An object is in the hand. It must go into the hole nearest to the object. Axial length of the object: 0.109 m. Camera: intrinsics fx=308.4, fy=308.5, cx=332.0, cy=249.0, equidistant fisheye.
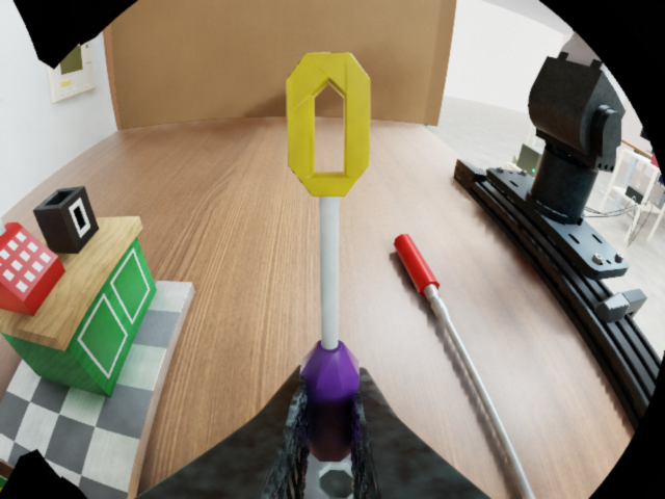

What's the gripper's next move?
Swing the object's top 2.9° right and 15.4° down in the image, pivoting on its leading end. Shift the object 4.9 mm right and 6.3 mm down in the image. Then guide it straight in.
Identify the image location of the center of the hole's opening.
(338, 480)
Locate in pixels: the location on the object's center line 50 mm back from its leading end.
(329, 331)
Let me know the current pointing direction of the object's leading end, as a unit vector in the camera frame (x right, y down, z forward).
[0.00, 0.93, 0.36]
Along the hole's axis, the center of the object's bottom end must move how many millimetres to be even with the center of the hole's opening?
Hard to tell from nearly end-on: roughly 25 to 40 mm. A side view would settle it.
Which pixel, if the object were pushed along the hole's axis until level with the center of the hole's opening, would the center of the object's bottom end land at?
(327, 466)
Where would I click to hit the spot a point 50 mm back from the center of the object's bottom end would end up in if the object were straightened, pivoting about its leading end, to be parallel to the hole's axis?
(341, 376)
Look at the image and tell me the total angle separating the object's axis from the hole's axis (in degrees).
15.6°
